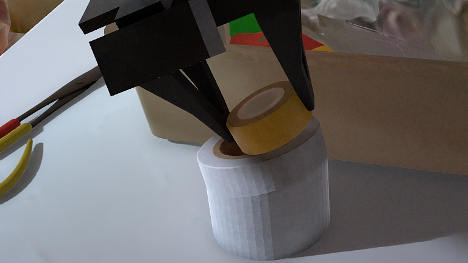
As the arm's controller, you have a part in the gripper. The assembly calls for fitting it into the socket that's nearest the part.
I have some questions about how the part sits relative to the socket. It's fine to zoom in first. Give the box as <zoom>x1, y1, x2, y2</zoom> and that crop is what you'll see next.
<zoom>200, 20, 400, 220</zoom>
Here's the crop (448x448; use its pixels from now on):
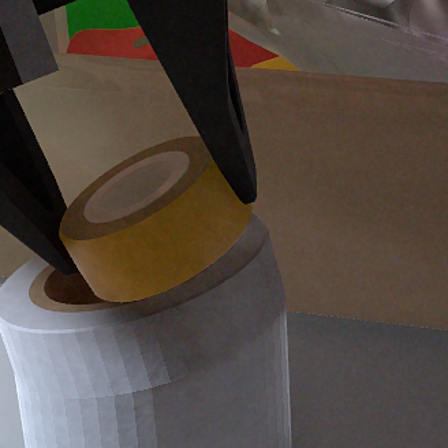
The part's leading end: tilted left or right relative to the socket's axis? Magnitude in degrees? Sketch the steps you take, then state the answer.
Leading end at x=173, y=249
10 mm back along its center line: x=153, y=215
If it were straight, that would be at x=162, y=211
The difference has a component of 9.5 px left
At about 4.26 px/mm, that's 9.5 / 4.26 = 2.2 mm
Its tail end leans asin(2.2 / 10) = 13° that way, so its leading end points right
So: right, 13 deg
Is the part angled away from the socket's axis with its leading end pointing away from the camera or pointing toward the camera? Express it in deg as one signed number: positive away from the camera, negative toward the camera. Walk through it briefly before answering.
Leading end at x=173, y=249
10 mm back along its center line: x=153, y=215
If it were straight, that would be at x=162, y=211
The difference has a component of 0.7 px toward the camera
At about 1.39 px/mm, that's 0.7 / 1.39 = 0.5 mm
Its tail end leans asin(0.5 / 10) = 3° that way, so its leading end points away from the camera
So: 3
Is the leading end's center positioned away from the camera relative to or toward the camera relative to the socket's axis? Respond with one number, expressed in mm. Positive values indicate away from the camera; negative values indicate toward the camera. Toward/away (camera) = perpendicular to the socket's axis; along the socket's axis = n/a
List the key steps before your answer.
Leading end at x=173, y=249, socket at x=128, y=264
Gap along the axis ≈ 8.1 mm
Pushed straight in, it lands at x=182, y=279
Its miss has a component of 30.8 px toward the camera
Scale that way ≈ 1.45 px/mm
Offset = 30.8 / 1.45 = 21.2 mm
So: -21.2
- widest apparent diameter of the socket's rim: 177 px
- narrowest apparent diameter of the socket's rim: 61 px
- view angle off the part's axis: 67 deg
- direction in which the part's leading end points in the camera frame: [0.49, 0.79, 0.36]
